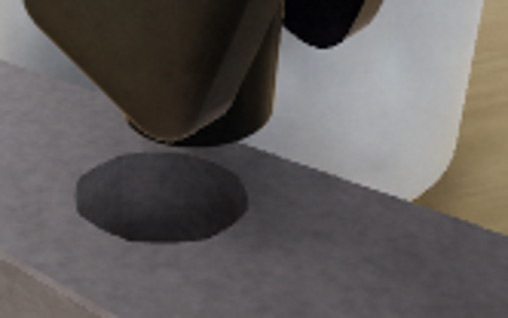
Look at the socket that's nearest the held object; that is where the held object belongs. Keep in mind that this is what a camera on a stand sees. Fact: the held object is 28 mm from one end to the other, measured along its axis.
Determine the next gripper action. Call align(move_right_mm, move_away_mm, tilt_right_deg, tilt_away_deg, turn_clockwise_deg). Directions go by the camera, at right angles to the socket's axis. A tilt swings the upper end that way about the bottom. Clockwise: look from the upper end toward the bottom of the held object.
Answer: align(-3.6, -2.5, 4, 6, 0)
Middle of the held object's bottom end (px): [197, 108]
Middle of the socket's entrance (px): [160, 192]
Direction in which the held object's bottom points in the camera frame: [0.08, 0.88, 0.47]
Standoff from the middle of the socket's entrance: 8.8 mm
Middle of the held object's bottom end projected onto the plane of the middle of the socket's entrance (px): [194, 181]
